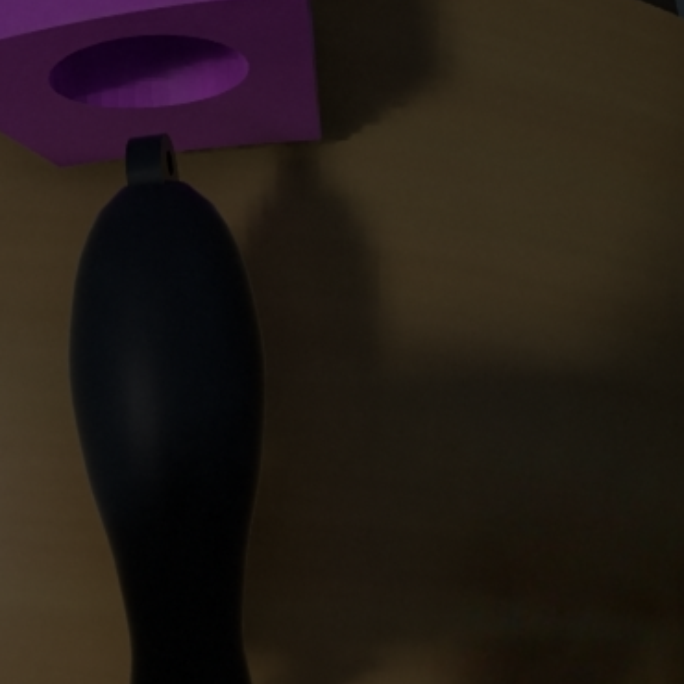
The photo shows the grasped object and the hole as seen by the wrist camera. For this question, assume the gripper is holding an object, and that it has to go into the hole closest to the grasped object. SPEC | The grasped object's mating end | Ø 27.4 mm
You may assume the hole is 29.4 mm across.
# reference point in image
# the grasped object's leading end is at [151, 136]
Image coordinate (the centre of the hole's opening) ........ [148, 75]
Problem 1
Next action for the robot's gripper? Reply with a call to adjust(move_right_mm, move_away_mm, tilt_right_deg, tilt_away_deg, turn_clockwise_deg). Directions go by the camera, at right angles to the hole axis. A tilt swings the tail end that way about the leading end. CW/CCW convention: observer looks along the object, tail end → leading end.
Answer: adjust(0.2, 0.3, 0, -1, 0)

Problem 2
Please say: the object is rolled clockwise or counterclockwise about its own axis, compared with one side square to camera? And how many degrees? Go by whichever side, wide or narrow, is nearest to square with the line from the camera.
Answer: 13° counterclockwise
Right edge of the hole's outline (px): [248, 71]

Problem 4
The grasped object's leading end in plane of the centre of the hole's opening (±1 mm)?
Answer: No
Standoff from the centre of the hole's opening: 10.0 mm
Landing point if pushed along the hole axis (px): [147, 74]
